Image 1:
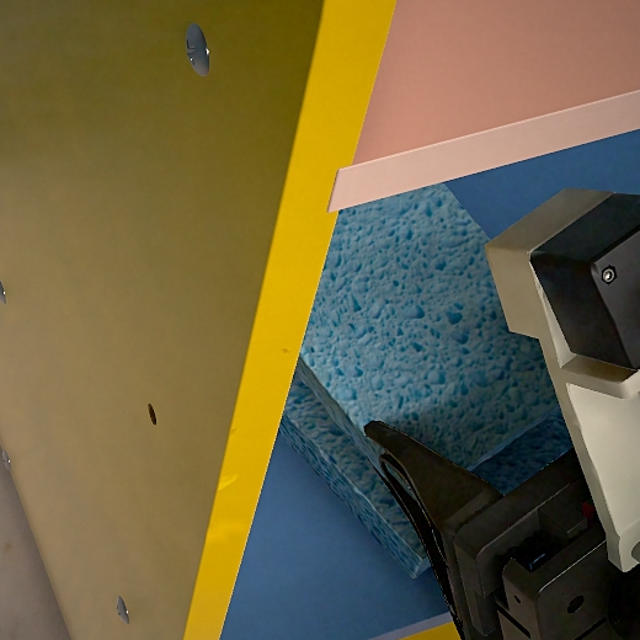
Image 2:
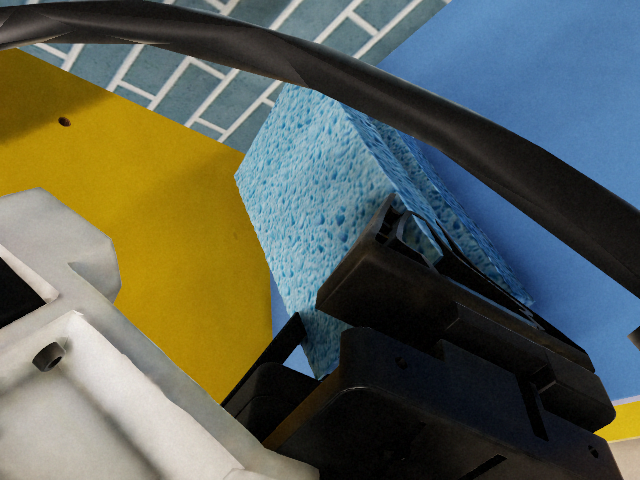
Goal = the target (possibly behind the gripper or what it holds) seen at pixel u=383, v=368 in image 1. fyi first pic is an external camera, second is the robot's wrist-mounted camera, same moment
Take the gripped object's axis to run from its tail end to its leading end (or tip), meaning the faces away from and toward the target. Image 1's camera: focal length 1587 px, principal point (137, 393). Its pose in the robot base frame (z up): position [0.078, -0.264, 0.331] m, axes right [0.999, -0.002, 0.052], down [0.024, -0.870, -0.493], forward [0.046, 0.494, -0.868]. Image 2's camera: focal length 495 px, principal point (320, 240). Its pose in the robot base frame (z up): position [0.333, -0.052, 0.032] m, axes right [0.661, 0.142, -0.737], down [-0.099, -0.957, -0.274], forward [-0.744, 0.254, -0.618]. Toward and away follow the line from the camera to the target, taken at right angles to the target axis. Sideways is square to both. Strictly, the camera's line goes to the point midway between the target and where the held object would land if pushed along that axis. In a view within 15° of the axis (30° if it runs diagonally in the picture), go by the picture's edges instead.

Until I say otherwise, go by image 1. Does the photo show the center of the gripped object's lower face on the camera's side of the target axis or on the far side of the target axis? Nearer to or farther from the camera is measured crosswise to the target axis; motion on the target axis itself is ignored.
far side
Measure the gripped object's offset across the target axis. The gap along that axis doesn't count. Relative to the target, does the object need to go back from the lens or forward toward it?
Forward toward the lens, 7 mm.
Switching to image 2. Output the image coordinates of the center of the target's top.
(374, 243)
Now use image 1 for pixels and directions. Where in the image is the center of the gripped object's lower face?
(384, 308)
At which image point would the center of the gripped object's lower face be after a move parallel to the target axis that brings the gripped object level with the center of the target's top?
(371, 345)
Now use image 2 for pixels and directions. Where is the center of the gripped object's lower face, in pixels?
(335, 209)
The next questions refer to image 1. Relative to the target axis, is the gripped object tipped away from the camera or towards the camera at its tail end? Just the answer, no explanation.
towards
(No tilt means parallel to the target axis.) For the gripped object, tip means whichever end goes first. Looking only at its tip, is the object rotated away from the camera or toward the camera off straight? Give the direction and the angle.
Away from the camera, 11°
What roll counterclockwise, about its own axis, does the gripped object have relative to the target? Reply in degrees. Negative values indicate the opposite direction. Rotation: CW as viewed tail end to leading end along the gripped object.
-2
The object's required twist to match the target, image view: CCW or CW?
CCW
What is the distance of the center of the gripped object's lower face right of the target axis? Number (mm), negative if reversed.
-6
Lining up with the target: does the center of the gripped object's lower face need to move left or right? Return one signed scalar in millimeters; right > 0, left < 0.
6
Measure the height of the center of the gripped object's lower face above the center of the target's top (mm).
23 mm
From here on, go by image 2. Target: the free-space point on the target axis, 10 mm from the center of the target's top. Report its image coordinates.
(358, 237)
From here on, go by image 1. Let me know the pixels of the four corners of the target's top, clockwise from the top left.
(182, 303), (349, 196), (590, 435), (421, 563)
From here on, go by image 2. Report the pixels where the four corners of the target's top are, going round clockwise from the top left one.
(380, 107), (515, 292), (366, 412), (289, 214)
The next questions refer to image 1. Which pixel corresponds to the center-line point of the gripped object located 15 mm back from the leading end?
(391, 290)
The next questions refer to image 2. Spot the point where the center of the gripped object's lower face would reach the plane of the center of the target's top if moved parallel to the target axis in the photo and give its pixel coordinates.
(371, 225)
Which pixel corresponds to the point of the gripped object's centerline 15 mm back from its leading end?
(307, 205)
